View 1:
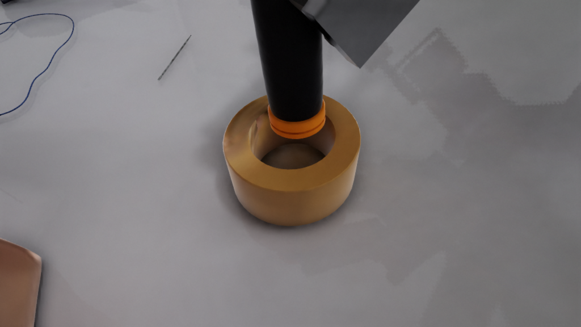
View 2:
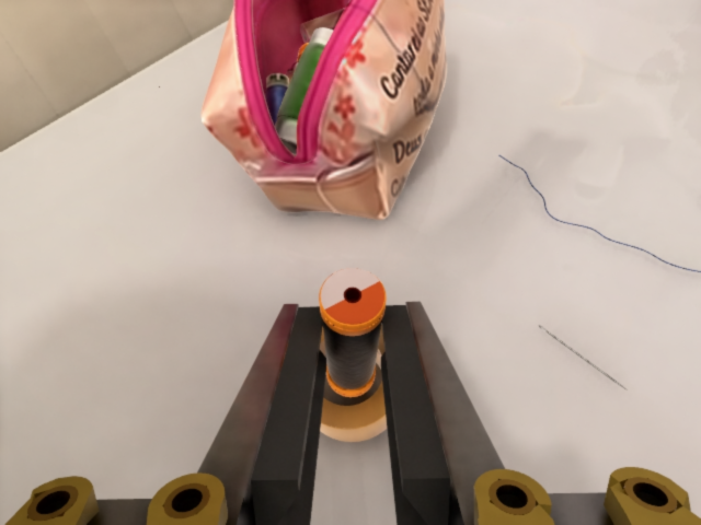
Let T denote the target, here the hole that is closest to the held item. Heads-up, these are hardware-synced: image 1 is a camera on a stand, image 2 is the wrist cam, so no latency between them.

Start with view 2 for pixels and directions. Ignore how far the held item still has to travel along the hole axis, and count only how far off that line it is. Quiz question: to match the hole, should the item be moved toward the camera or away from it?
Away from it
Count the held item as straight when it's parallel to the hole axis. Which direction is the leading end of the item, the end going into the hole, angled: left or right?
left
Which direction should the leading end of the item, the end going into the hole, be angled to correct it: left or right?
right
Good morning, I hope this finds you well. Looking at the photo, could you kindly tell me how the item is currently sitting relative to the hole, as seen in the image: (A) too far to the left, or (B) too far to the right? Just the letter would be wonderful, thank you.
B
